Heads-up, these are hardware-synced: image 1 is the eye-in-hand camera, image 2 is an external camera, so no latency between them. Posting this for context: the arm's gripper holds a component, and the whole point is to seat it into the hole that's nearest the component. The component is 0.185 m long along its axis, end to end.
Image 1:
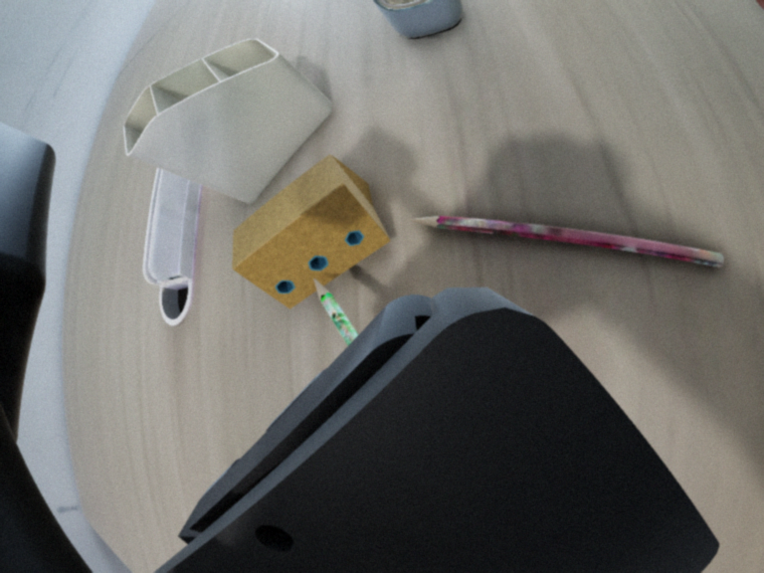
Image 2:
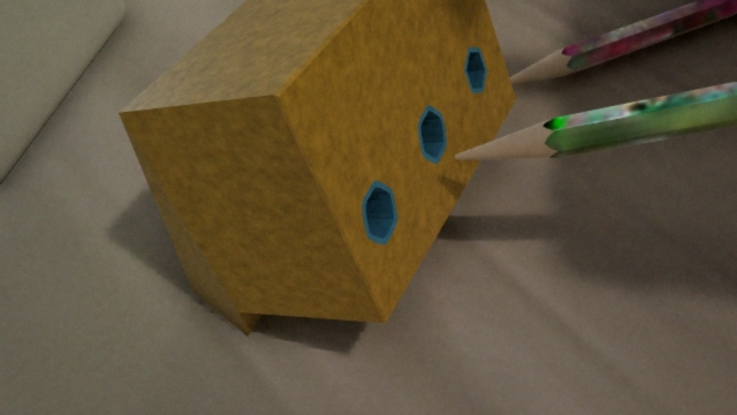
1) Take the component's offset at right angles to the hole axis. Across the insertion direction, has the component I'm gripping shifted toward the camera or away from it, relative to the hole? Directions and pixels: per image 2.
It has shifted toward the camera.
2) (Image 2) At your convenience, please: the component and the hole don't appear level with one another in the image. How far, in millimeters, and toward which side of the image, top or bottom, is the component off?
Toward the bottom, 4.7 mm
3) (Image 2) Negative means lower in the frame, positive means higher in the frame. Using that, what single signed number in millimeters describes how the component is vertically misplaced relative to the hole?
-4.7 mm
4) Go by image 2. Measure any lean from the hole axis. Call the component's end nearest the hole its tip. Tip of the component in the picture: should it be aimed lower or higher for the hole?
higher
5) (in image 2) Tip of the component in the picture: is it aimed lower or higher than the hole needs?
lower
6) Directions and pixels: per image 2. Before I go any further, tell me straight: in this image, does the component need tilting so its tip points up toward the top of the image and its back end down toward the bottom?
Yes
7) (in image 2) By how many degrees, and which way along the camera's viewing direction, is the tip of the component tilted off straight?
11° toward the camera
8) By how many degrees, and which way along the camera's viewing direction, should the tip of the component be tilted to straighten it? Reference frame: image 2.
11° away from the camera
